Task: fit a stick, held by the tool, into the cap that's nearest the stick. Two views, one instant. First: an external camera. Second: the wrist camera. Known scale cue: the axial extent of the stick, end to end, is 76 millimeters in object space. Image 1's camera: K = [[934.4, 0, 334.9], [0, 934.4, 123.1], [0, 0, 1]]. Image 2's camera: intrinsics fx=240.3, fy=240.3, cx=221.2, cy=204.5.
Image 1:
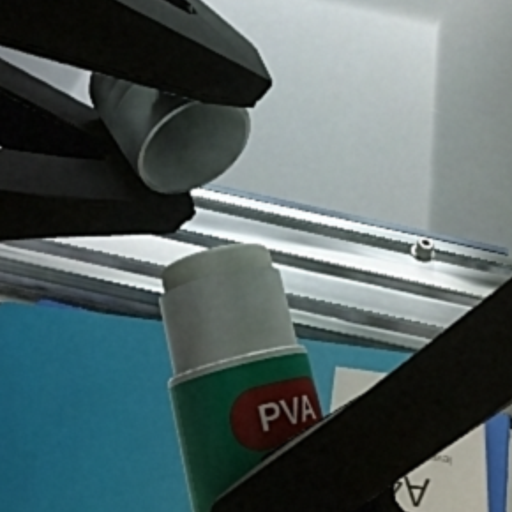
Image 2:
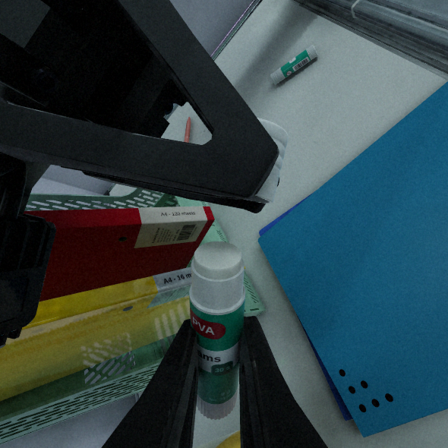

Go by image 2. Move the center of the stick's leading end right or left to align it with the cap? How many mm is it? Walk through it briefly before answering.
Leading end at (218, 253), cap at (239, 195)
Gap along the axis ≈ 19.0 mm
Pushed straight in, it lands at (232, 195)
Its miss has a component of 7.1 px left
Scale that way ≈ 3.24 px/mm
Offset = 7.1 / 3.24 = 2.2 mm
=> 2.2 mm right
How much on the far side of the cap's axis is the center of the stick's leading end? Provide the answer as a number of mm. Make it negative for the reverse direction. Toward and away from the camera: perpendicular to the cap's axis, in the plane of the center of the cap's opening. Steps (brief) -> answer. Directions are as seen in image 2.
Image 2: leading end at (218, 253), cap at (239, 195)
Image 1: leading end at (214, 258), cap at (195, 146)
Let g be the gap along the axis, d the offset away from image 2's camera, and s the offset to the right in image 2
s ≈ -2.2 mm
In image 2 it looks 19.6 mm out along the axis: 0.99 g + 0.11 d = 19.6
In image 1 it looks -7.2 mm across the axis (right is positive): -0.95 d + 0.32 s = -7.2
Solving: g = 19.0 mm, d = 6.8 mm
=> 6.8
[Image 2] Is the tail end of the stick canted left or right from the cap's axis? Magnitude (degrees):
10° right
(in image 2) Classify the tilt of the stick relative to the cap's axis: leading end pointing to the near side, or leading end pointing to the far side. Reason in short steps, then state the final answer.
If it were straight, the stick would be seen about 98° from end-on
It's seen about 125° from end-on
Its tail end leans 125 - 98 = 27° to the far side, so its leading end points to the near side
=> Near side
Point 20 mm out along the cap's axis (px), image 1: (258, 232)
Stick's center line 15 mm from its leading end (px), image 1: (237, 362)
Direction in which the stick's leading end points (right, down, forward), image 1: [-0.25, -0.92, 0.31]
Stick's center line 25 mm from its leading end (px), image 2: (217, 310)
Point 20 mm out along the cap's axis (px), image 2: (223, 261)
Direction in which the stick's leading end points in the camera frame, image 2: [0.02, -0.92, -0.40]
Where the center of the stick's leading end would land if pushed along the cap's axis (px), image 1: (157, 173)
